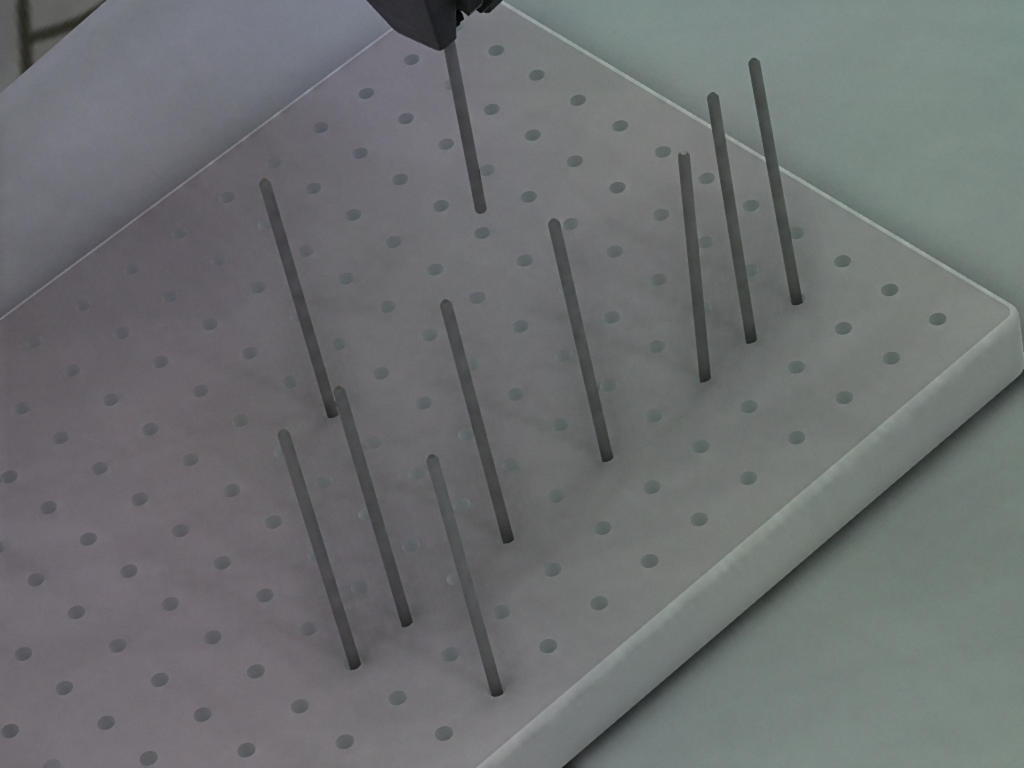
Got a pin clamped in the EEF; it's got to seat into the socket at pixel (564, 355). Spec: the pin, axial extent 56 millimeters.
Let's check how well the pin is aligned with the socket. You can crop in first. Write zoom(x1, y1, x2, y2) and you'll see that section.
zoom(290, 0, 810, 520)
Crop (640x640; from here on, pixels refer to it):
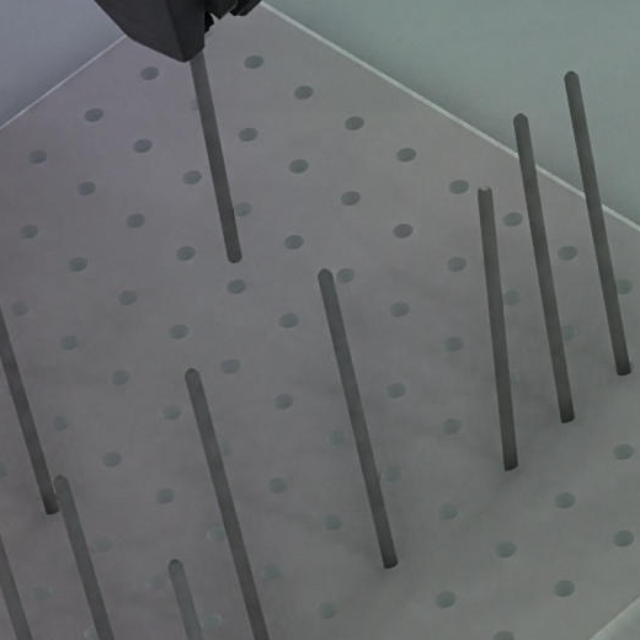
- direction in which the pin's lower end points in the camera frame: [0.10, 0.51, 0.86]
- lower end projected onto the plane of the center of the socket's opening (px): [283, 456]
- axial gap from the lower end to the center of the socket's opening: 32.7 mm
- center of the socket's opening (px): [337, 437]
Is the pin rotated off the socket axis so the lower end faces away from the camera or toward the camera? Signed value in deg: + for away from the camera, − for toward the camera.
14
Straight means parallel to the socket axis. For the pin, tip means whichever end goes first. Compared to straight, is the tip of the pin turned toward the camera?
No
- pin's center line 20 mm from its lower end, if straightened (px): [204, 131]
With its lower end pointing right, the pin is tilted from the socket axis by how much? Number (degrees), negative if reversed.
-2
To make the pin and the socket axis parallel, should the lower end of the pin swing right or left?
right
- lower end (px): [235, 259]
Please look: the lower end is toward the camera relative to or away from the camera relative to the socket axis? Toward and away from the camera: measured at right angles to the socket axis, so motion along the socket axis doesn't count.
toward
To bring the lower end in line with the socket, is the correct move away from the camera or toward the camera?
away
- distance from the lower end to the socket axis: 6.9 mm
